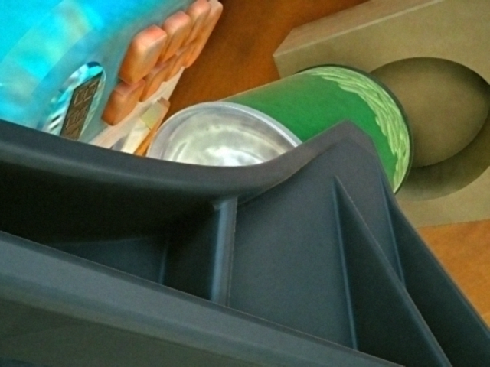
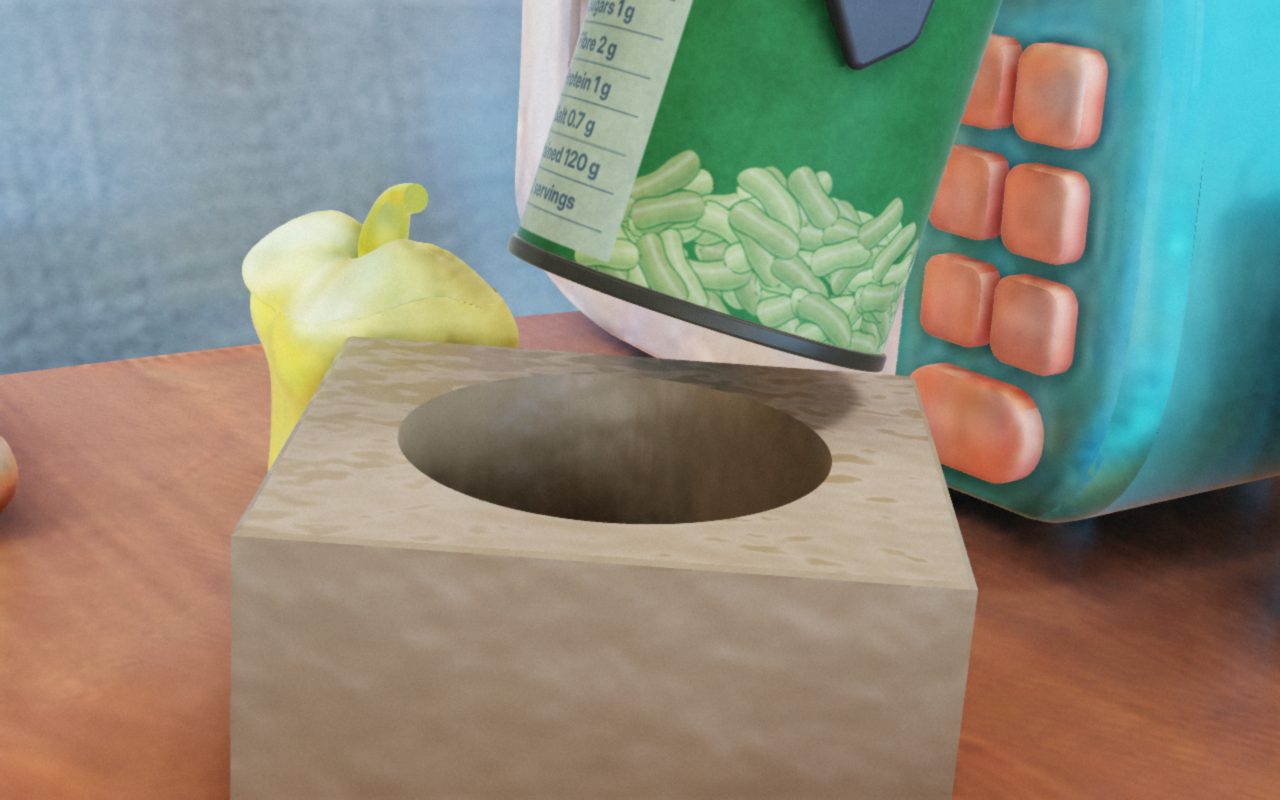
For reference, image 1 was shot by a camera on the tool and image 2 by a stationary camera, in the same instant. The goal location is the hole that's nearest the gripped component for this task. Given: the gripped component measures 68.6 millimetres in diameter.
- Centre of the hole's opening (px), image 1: [412, 136]
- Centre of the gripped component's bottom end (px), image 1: [331, 144]
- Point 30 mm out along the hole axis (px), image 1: [415, 171]
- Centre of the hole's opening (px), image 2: [615, 442]
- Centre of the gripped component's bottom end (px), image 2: [694, 309]
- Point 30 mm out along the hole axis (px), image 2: [627, 263]
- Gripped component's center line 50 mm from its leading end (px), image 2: [784, 33]
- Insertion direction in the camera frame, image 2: [-0.06, 0.95, 0.32]
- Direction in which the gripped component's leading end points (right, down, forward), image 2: [-0.31, 0.94, 0.12]
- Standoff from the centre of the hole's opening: 14.1 mm
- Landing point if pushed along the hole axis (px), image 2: [688, 386]
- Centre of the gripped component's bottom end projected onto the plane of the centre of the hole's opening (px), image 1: [335, 130]
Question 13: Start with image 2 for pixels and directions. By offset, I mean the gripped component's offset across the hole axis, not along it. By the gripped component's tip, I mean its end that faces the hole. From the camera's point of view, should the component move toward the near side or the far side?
Toward the near side.
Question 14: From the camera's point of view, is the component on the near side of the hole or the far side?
The far side.
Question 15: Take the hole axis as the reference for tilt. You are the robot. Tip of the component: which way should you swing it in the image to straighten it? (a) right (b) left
a
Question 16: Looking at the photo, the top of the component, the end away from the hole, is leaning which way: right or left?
right
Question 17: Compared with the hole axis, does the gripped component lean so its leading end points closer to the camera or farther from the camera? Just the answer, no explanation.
Closer
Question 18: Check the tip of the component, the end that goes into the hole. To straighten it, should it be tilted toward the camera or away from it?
Away from it
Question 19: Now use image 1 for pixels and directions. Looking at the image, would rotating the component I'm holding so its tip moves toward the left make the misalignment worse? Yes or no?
No
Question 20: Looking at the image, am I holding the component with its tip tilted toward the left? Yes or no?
No
